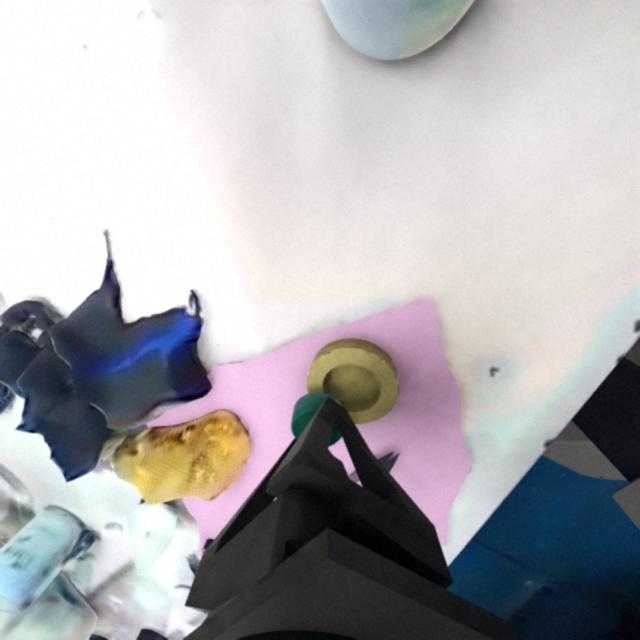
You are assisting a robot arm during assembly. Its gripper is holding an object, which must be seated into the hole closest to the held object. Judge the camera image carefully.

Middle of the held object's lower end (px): [318, 412]
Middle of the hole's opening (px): [351, 389]
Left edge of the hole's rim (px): [322, 382]
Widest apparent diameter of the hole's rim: 59 px
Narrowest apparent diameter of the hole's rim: 47 px
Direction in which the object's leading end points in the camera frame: [0.03, -0.41, 0.91]
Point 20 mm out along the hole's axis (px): [348, 410]
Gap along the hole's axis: 4.7 mm
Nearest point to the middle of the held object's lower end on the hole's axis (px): [350, 393]
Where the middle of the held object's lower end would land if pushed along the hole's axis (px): [319, 407]
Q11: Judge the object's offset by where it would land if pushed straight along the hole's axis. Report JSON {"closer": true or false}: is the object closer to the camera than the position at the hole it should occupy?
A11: {"closer": false}
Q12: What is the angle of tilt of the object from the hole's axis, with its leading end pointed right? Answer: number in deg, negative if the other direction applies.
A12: -8
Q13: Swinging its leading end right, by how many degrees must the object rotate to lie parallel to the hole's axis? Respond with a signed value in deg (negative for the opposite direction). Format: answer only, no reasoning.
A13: +8
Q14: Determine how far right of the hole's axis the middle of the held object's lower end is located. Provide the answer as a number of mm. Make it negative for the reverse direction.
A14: -18.2
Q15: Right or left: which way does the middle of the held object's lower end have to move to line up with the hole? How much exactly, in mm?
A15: Right, 18.2 mm
